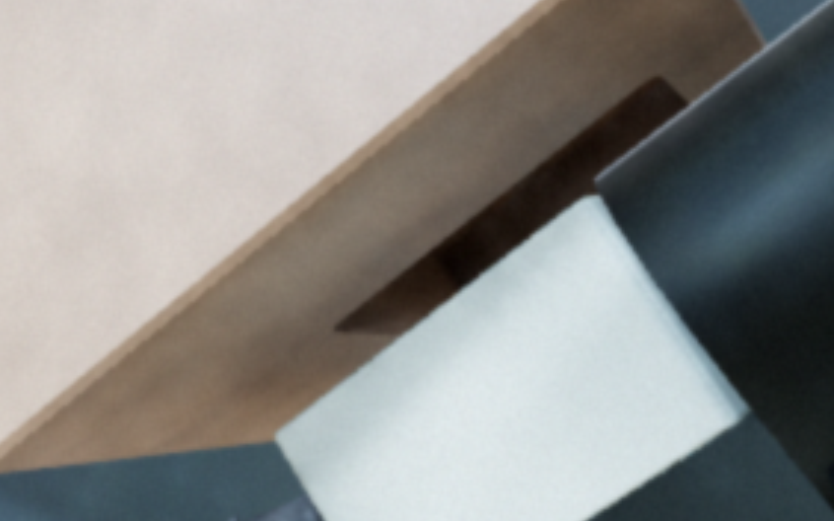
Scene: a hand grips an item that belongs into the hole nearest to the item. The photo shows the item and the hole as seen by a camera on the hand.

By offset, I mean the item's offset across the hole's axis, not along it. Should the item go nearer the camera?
No
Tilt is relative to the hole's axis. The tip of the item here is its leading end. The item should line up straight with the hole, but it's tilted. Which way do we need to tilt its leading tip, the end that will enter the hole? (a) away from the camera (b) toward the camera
a
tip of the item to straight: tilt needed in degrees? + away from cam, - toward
+7°
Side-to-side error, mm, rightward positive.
-8.4 mm
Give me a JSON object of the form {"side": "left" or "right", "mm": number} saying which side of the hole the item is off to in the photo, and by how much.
{"side": "left", "mm": 8.4}
